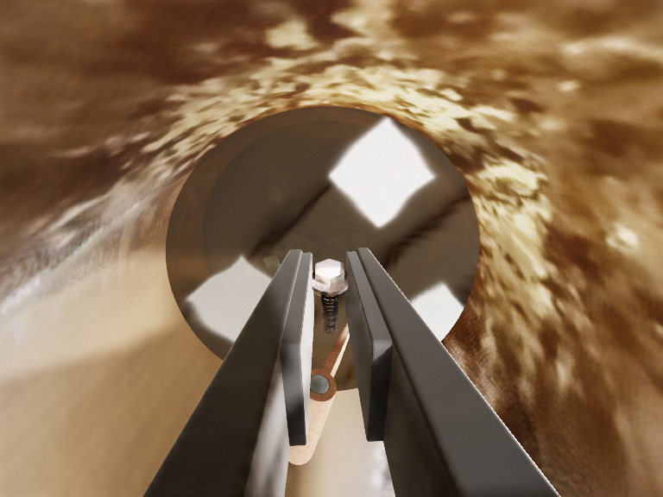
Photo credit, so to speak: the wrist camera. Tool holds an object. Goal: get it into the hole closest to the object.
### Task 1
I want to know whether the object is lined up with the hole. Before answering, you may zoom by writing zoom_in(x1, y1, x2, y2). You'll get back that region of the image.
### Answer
zoom_in(240, 220, 460, 440)
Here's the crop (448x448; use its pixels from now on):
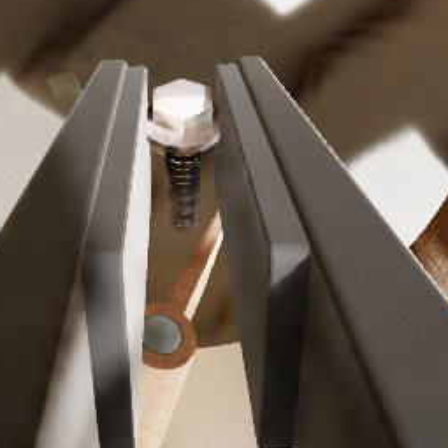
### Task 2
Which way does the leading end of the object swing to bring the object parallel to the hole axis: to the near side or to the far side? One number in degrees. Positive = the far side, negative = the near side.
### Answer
-16
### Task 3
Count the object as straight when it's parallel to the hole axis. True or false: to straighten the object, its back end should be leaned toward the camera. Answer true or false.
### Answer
false
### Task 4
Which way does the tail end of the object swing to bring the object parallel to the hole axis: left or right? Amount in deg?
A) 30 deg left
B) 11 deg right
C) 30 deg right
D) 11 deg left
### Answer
B
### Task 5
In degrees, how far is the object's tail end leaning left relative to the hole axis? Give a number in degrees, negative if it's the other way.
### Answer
11
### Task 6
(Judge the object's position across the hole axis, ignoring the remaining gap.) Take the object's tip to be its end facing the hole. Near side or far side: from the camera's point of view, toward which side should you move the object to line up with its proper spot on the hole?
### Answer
Far side
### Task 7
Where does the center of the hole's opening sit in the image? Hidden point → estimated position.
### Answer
(160, 333)
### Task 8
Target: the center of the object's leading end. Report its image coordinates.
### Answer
(183, 221)
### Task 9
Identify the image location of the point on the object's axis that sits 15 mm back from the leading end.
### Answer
(182, 160)
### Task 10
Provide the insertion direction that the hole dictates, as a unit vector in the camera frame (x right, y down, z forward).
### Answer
[-0.26, 0.91, 0.33]
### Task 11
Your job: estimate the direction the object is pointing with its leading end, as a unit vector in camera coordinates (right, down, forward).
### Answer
[0.00, 0.84, 0.54]
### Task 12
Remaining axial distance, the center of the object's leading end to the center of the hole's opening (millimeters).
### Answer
30.5 mm
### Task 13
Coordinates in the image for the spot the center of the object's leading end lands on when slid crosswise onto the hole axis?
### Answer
(200, 215)
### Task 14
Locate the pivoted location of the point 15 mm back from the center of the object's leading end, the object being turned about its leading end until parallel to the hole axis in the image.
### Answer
(205, 150)
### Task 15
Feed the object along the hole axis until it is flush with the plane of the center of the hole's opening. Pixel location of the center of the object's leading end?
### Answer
(144, 342)
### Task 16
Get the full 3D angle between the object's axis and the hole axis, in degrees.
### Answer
19
